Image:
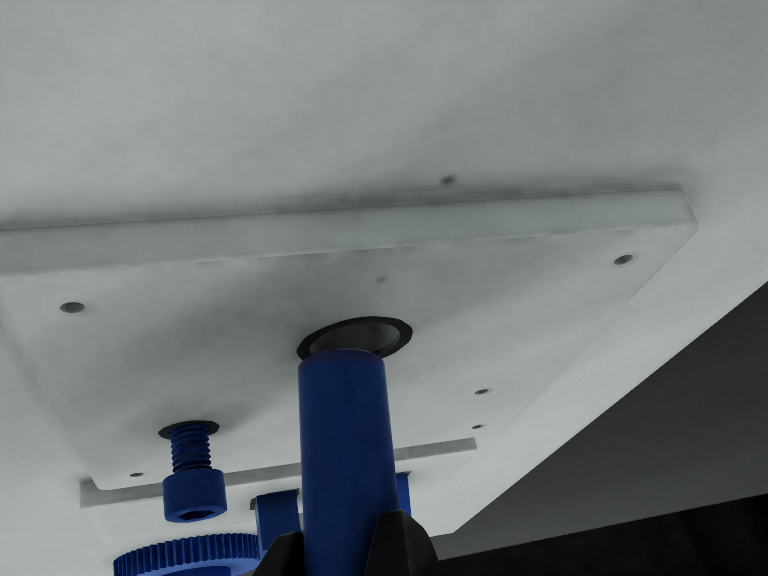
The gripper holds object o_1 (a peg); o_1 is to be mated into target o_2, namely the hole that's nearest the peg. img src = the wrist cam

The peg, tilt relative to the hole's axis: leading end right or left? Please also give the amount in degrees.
right, 6°
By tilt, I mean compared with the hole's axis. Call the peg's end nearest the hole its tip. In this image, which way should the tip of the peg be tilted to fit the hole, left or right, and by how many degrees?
Left, 6 degrees
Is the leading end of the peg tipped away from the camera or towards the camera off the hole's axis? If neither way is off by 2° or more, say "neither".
away
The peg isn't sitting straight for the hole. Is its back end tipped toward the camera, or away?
Toward
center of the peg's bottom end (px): (341, 366)
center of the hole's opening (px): (355, 343)
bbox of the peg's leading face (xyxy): [297, 346, 384, 383]
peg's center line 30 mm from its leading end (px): (351, 532)
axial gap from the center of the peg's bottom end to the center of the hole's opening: 4.0 mm
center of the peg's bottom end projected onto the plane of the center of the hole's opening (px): (337, 346)
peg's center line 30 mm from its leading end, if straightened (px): (371, 531)
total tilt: 7°
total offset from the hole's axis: 3.3 mm
